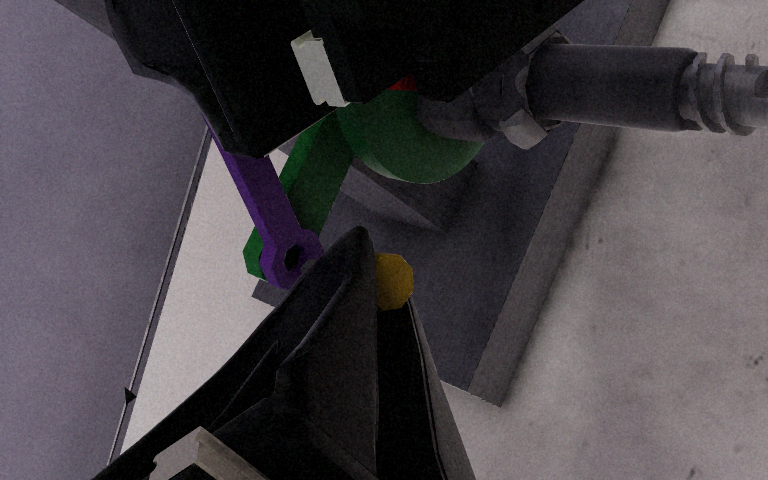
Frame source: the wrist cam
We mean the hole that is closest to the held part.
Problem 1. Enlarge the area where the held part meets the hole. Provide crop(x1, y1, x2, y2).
crop(250, 210, 350, 310)
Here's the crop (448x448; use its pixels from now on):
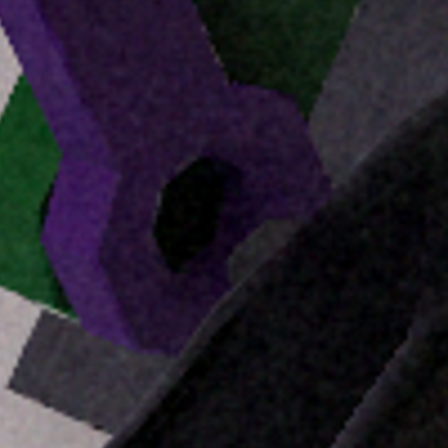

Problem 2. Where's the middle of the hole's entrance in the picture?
(217, 223)

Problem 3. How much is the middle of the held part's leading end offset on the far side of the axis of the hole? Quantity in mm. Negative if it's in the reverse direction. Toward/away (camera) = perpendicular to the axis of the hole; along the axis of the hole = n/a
0

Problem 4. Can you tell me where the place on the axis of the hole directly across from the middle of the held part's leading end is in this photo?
(256, 236)

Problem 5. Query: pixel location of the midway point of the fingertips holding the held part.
(411, 359)

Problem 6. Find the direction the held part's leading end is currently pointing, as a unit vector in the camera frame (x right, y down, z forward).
[-0.56, -0.04, 0.83]

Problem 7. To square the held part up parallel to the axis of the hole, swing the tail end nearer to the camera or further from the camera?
further

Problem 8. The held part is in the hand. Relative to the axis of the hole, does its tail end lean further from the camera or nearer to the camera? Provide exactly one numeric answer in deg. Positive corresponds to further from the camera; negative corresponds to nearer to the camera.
-13

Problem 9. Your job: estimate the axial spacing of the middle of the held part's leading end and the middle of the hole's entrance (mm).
4 mm

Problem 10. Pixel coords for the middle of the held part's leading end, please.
(244, 266)

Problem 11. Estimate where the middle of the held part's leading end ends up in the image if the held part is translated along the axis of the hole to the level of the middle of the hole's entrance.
(205, 253)

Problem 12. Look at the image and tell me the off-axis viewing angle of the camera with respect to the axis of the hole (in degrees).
41°
